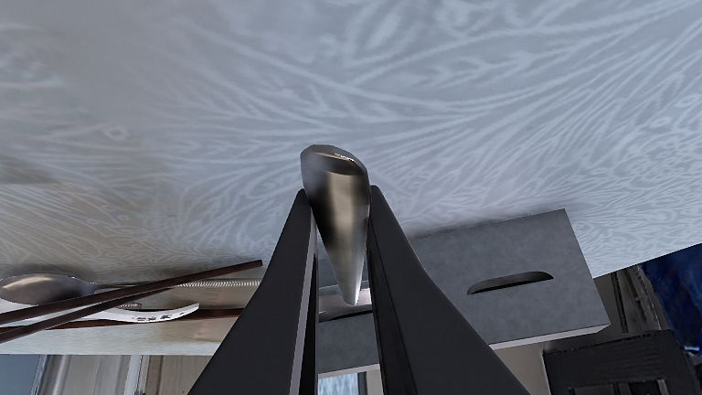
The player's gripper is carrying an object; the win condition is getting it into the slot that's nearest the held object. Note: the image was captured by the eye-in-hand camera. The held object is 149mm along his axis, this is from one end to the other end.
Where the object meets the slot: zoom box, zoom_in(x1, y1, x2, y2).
zoom_in(90, 85, 400, 395)
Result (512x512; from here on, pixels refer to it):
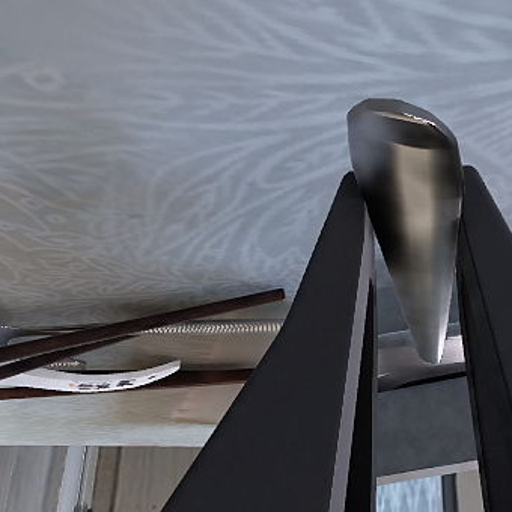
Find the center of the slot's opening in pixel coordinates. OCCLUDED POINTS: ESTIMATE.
[431, 373]
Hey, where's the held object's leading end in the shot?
[428, 366]
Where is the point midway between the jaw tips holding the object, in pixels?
[411, 192]
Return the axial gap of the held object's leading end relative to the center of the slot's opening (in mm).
7.2 mm
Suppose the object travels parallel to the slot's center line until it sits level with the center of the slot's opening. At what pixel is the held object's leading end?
[434, 371]
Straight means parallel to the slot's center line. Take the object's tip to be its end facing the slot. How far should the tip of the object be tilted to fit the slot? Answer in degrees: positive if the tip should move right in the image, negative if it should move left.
+12°
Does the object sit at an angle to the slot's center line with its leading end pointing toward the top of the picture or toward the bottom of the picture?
Up
